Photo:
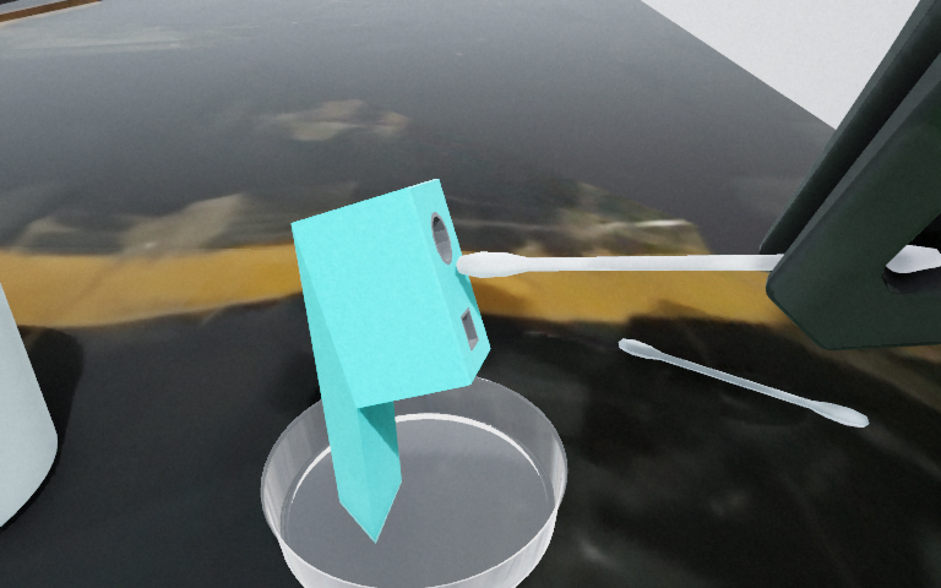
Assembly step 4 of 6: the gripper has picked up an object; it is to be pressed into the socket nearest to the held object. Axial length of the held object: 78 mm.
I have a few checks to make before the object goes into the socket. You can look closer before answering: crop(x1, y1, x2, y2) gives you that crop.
crop(420, 160, 620, 360)
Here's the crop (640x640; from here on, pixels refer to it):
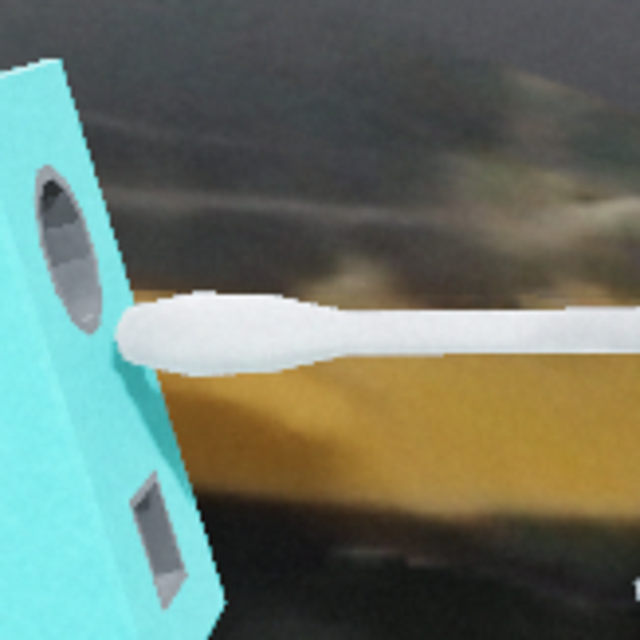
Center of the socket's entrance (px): (69, 249)
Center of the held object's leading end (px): (115, 335)
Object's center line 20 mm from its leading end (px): (418, 332)
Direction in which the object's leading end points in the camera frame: [-0.87, -0.01, 0.48]

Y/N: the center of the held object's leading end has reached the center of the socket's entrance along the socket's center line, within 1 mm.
Yes
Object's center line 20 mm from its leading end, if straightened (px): (429, 252)
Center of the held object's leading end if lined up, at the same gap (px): (76, 247)
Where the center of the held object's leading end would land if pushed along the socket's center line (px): (108, 337)

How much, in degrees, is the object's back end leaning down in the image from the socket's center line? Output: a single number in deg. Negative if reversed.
12

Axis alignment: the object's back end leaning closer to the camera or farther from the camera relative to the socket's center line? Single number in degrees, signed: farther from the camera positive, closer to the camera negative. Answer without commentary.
-15

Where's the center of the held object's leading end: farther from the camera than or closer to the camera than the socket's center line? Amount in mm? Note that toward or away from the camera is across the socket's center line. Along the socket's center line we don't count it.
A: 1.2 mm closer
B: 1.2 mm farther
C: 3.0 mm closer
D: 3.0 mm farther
D

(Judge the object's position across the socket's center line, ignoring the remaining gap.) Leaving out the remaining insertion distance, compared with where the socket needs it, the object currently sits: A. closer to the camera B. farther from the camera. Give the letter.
B
